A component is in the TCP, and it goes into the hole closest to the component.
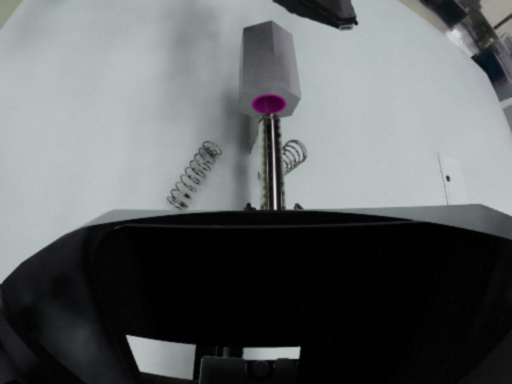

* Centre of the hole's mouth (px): (269, 104)
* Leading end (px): (269, 119)
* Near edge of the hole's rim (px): (268, 95)
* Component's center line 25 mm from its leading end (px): (271, 159)
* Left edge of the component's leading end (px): (258, 119)
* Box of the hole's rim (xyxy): [254, 96, 283, 112]
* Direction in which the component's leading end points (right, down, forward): [-0.01, -0.93, 0.36]
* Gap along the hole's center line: 7.2 mm
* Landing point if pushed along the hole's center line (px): (269, 108)
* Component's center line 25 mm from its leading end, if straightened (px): (271, 161)
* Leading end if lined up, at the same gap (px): (269, 115)
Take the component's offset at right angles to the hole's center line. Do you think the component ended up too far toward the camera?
No
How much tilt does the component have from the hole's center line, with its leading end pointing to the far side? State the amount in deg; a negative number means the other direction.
5.0
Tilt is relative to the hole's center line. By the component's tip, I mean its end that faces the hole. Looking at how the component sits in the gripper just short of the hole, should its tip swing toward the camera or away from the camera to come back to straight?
Its tip should swing 5.0° toward the camera.
